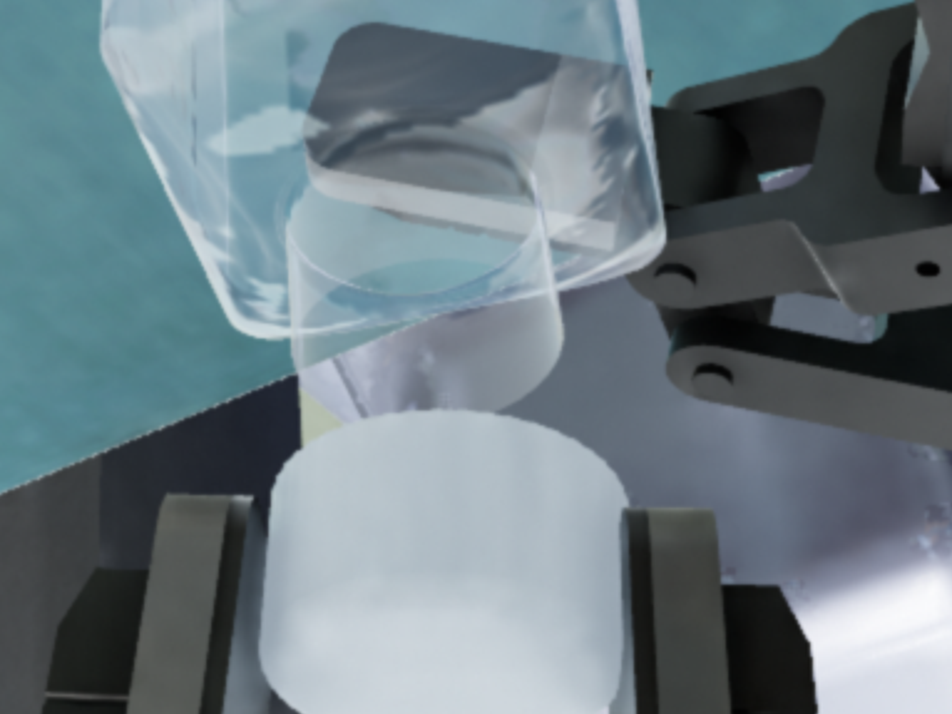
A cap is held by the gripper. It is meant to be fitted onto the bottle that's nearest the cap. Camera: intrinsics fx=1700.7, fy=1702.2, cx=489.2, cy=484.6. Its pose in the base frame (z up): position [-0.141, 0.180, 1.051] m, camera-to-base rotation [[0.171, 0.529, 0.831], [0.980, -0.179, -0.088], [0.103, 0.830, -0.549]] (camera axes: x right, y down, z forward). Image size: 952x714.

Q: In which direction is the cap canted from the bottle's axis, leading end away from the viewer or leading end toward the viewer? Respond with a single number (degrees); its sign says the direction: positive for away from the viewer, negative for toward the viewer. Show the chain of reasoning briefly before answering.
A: If it were straight, the cap would be seen about 57° from end-on
It's seen about 59° from end-on
Its rear end leans 59 - 57 = 2° away from the viewer, so its leading end points toward the viewer
=> -2
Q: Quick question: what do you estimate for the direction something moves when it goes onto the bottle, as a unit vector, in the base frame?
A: [0.00, 0.00, -1.00]
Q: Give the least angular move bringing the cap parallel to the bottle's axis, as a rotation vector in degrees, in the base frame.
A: [-7, 0, 0]
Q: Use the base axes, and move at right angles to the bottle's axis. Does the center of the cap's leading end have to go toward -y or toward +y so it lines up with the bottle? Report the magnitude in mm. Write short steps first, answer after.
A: Move to the right ≈ -0.4 mm, along [0.14, 0.99, 0.00]
Move away from the viewer ≈ 0.3 mm, along [0.99, -0.14, 0.00]
y: -0.4 × 0.99 + 0.3 × -0.14 = -0.4 mm
=> 0.4 mm -y
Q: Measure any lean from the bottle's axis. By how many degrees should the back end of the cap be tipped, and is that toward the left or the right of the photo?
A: 7°, toward the right.
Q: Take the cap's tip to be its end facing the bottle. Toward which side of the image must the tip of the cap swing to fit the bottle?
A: Left
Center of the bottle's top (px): (413, 207)
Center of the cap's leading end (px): (450, 508)
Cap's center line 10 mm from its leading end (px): (446, 615)
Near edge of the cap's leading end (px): (439, 406)
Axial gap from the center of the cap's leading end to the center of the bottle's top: 33.8 mm
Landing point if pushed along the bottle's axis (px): (417, 205)
